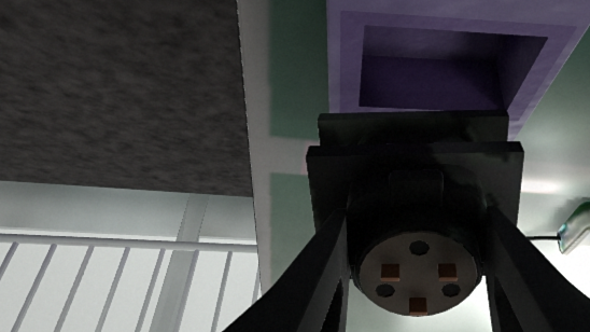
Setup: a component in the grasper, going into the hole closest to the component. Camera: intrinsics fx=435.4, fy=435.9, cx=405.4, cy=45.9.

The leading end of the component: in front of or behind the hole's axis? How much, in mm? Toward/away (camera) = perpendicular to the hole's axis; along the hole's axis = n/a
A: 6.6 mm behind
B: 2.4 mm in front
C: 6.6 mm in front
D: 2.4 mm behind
A

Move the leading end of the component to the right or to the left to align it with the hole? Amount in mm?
11.5 mm right

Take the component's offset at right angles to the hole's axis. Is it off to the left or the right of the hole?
left

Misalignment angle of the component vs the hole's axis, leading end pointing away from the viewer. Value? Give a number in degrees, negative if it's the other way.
27.4

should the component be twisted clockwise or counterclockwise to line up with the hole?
clockwise

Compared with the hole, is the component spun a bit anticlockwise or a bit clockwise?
anticlockwise

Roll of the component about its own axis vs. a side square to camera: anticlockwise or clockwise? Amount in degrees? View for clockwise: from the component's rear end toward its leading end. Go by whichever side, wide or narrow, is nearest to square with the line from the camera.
1.2 degrees clockwise

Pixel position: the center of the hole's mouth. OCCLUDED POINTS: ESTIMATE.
(444, 75)

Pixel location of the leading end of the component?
(413, 170)

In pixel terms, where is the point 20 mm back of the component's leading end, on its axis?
(416, 222)

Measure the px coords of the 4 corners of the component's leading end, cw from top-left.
(319, 112), (506, 108), (497, 221), (331, 225)

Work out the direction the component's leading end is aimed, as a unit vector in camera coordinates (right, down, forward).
[-0.01, -0.39, 0.92]

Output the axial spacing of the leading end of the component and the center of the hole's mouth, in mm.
29.0

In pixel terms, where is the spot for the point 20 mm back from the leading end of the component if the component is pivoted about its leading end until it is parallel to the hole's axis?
(416, 242)

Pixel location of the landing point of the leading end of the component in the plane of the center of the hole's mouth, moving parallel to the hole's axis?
(410, 88)
